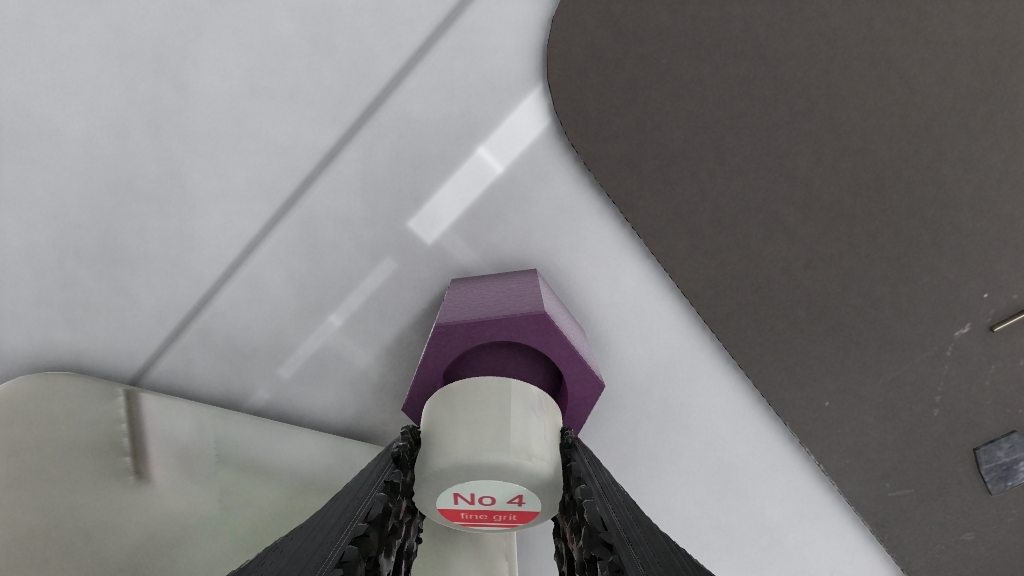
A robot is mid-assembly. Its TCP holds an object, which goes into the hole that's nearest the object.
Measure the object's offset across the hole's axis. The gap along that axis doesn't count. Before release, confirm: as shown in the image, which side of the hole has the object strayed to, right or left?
Left

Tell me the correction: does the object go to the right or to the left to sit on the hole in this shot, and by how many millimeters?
To the right, 2.2 millimeters

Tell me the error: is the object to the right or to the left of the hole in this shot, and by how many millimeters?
To the left, 2.2 millimeters

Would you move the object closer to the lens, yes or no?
No

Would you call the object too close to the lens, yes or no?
Yes

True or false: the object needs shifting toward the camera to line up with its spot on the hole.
False

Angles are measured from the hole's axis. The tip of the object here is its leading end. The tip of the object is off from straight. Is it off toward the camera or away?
toward

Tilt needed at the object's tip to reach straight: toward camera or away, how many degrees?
Away, 19.7°
